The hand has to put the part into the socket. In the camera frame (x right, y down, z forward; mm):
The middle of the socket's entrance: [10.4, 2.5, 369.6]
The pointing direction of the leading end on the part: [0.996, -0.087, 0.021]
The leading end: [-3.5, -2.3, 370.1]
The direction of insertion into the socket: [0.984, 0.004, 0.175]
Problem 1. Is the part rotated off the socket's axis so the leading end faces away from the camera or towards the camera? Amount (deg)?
towards, 8.9 degrees
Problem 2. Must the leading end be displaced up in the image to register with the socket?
no
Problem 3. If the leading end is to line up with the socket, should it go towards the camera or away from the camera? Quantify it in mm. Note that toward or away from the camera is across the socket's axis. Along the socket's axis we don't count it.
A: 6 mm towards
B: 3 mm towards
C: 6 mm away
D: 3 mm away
B
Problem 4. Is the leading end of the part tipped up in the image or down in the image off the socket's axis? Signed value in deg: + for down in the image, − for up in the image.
-5.2
